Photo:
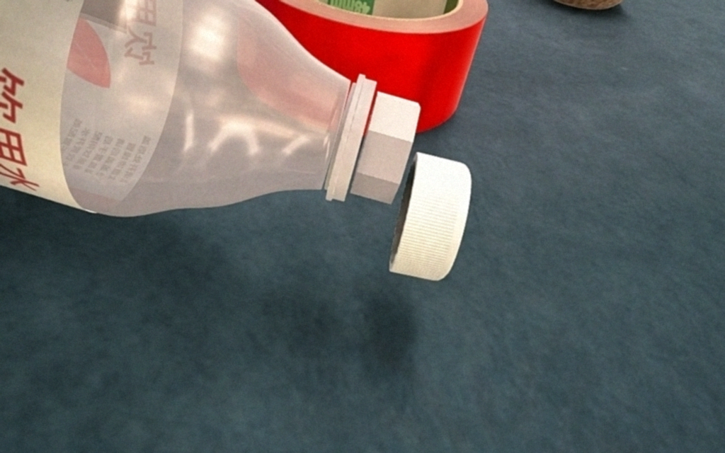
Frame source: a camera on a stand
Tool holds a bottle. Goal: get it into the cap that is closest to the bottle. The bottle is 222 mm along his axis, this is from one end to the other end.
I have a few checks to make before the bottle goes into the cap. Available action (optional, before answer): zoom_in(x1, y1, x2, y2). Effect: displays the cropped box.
zoom_in(120, 0, 520, 400)
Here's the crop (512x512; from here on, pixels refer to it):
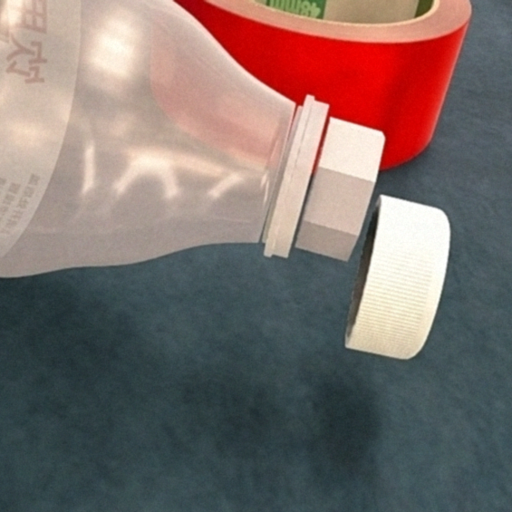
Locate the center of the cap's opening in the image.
[362, 271]
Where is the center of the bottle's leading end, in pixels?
[365, 196]
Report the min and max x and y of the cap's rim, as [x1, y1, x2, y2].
[347, 204, 378, 337]
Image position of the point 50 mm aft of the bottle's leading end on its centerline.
[115, 127]
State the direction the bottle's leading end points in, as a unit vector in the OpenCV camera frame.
[0.96, 0.26, 0.05]
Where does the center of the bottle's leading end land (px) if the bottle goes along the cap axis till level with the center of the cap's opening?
[381, 199]
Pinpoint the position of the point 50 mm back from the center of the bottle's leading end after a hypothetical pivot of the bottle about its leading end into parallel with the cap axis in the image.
[114, 140]
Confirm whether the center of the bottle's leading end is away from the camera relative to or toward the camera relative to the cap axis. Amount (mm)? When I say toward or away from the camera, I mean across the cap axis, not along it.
Unclear from this view: somewhere between 8.0 mm toward and 3.0 mm away. A closer look or another angle would help.
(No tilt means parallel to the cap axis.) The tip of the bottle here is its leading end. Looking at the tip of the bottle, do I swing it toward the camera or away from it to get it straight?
Toward
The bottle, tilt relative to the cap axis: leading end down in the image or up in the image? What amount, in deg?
down, 2.7 degrees
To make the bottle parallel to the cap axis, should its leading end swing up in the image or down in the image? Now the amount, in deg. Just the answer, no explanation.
up, 2.7 degrees
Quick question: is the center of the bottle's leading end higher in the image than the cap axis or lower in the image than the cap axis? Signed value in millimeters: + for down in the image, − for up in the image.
-14.7
